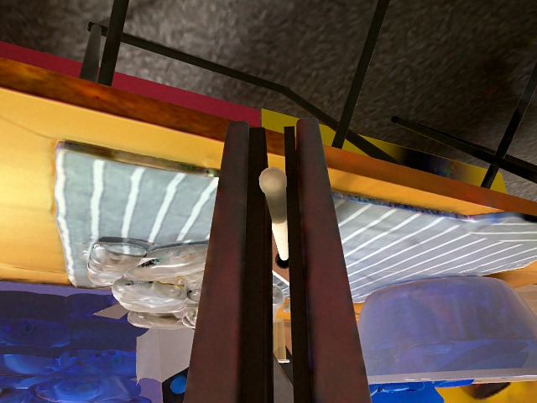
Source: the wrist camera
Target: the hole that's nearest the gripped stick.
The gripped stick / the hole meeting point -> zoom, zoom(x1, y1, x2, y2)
zoom(240, 230, 340, 330)
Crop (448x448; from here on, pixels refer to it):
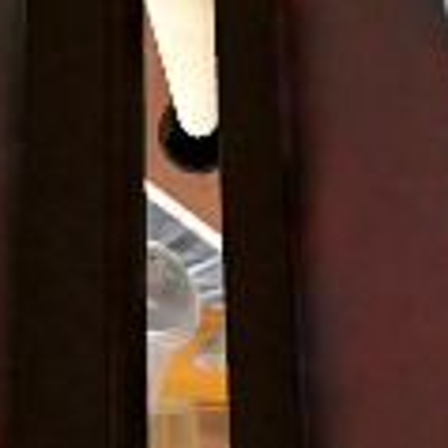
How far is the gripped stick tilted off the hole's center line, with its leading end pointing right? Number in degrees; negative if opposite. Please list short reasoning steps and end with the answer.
Leading end at (198, 117)
50 mm back along its center line: (192, 79)
If it were straight, that would be at (206, 73)
The difference has a component of 13.4 px left
At about 10.34 px/mm, that's 13.4 / 10.34 = 1.3 mm
Its rear end leans asin(1.3 / 50) = 1° that way, so its leading end points right
Final answer: +1
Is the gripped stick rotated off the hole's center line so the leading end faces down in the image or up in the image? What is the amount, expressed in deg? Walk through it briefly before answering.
Leading end at (198, 117)
50 mm back along its center line: (192, 79)
If it were straight, that would be at (206, 73)
The difference has a component of 5.9 px down in the image
At about 10.34 px/mm, that's 5.9 / 10.34 = 0.6 mm
Its rear end leans asin(0.6 / 50) = 1° that way, so its leading end points up in the image
Final answer: Up, 1°
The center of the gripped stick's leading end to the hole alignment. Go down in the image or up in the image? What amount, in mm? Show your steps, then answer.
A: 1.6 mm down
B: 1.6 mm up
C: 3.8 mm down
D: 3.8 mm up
Leading end at (198, 117), hole at (199, 132)
Gap along the axis ≈ 2.6 mm
Pushed straight in, it lands at (198, 119)
Its miss has a component of 12.7 px up in the image
Scale that way ≈ 8.16 px/mm
Offset = 12.7 / 8.16 = 1.6 mm
Final answer: A
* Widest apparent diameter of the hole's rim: 73 px
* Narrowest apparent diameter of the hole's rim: 71 px
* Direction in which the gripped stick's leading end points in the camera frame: [0.05, 0.20, 0.98]
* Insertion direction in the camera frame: [0.02, 0.21, 0.98]
